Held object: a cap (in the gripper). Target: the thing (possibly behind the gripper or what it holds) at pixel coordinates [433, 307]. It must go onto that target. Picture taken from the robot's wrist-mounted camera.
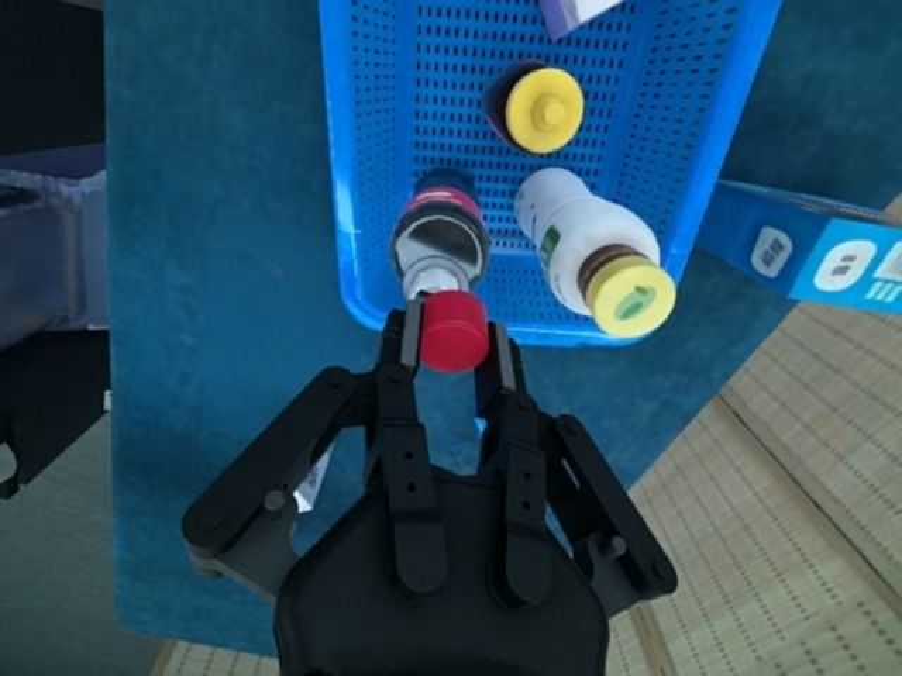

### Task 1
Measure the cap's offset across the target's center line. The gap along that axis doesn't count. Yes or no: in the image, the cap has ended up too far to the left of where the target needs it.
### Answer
No
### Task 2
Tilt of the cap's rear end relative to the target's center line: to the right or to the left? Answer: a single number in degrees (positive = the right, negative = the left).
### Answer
2
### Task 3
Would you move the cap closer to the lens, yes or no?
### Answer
No
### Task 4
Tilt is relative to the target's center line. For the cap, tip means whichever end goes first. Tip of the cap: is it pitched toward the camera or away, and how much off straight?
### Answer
Toward, 14°
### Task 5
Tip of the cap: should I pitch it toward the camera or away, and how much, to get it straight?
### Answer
Away, 14°
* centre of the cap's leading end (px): (451, 316)
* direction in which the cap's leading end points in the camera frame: [0.00, -0.70, 0.71]
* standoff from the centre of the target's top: 9.8 mm
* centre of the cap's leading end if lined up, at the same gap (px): (432, 317)
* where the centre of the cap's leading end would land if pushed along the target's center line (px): (452, 306)
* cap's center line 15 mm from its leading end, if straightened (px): (451, 333)
